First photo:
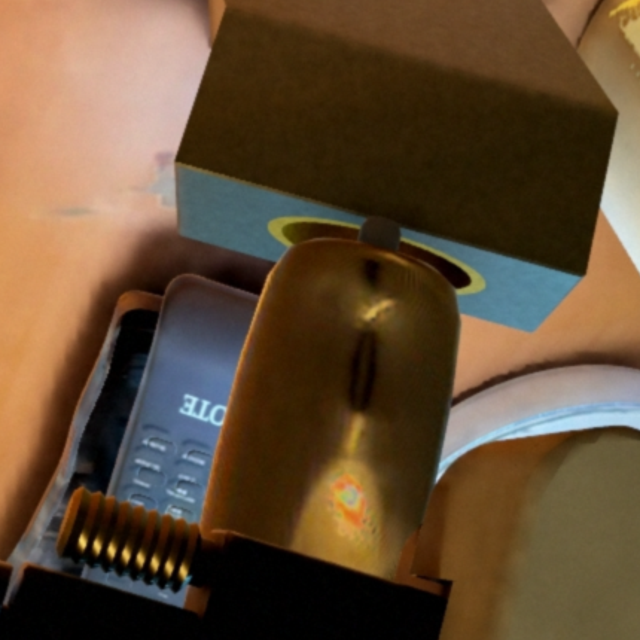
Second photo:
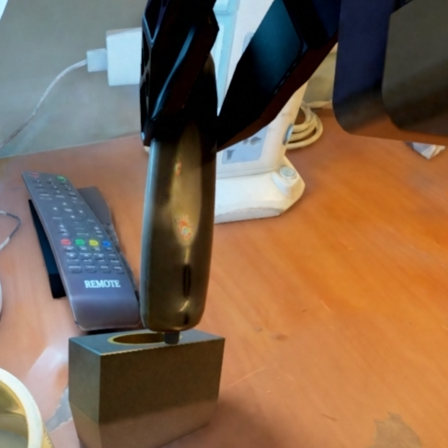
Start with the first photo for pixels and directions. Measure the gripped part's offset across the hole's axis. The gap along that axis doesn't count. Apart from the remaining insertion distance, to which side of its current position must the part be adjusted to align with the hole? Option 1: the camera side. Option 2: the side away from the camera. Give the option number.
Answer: 2
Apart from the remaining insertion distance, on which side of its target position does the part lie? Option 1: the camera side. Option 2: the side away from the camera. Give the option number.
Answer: 1
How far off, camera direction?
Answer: 18.9 mm too close to the camera.
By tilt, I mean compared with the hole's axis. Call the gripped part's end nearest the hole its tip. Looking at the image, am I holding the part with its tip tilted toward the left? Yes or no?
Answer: Yes
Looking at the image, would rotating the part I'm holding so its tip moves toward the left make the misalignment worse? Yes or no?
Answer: Yes
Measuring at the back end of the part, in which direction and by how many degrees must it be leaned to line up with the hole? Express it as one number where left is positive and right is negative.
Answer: +2°
